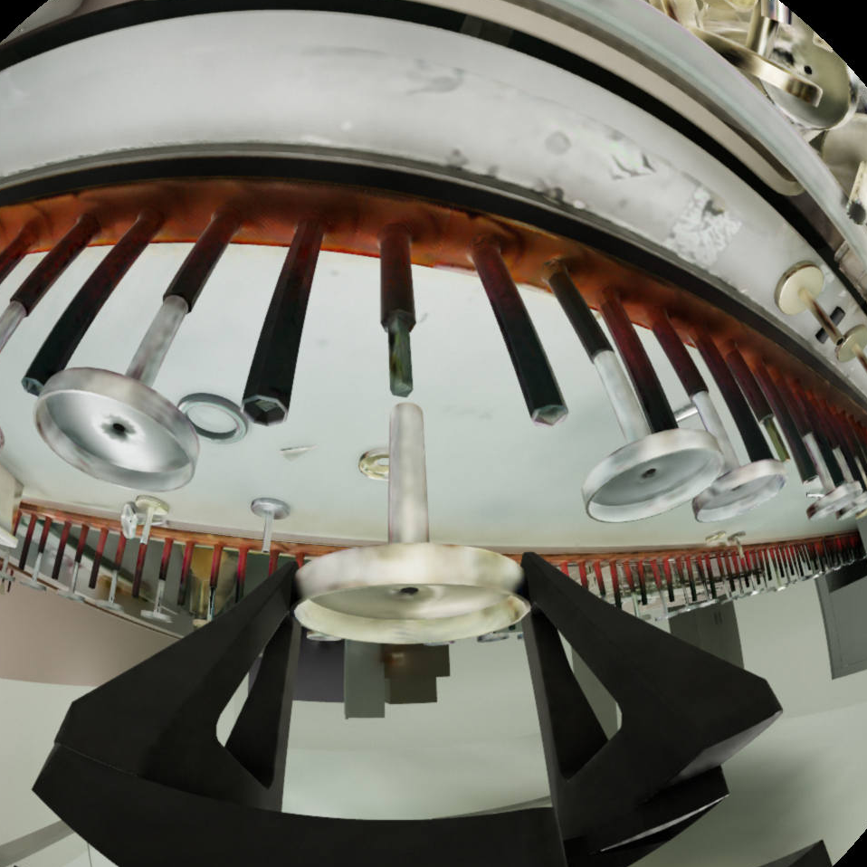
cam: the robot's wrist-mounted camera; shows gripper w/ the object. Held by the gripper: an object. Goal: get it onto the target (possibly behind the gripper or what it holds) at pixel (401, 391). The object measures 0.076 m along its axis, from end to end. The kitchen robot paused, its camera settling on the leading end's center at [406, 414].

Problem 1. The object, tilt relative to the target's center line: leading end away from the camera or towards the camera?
away
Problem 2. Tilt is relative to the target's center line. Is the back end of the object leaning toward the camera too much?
Yes
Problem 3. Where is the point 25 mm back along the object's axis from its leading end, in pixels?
[407, 468]
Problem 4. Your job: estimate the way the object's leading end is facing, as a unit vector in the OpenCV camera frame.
[-0.02, -0.80, 0.60]
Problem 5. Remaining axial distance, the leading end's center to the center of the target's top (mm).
10.2 mm
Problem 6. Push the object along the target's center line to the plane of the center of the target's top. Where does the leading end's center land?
[405, 392]
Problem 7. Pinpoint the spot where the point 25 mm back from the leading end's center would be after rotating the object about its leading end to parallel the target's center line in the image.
[407, 473]
